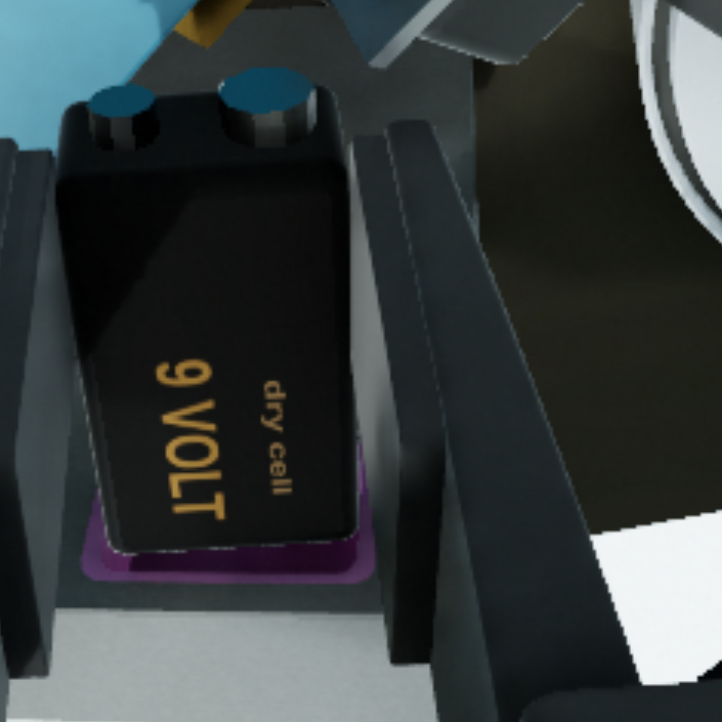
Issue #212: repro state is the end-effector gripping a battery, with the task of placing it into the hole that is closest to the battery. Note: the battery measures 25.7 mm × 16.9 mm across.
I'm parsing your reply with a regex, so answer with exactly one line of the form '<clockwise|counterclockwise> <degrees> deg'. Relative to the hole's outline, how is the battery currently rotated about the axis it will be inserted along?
counterclockwise 7 deg
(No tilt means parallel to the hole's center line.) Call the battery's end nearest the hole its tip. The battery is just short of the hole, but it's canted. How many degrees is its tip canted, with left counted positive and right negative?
+2°
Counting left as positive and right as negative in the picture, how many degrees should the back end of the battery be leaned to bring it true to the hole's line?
2°
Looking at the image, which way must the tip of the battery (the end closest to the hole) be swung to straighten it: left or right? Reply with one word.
right
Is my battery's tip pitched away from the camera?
No.
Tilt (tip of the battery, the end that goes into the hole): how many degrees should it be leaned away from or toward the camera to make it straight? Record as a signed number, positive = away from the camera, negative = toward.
3°
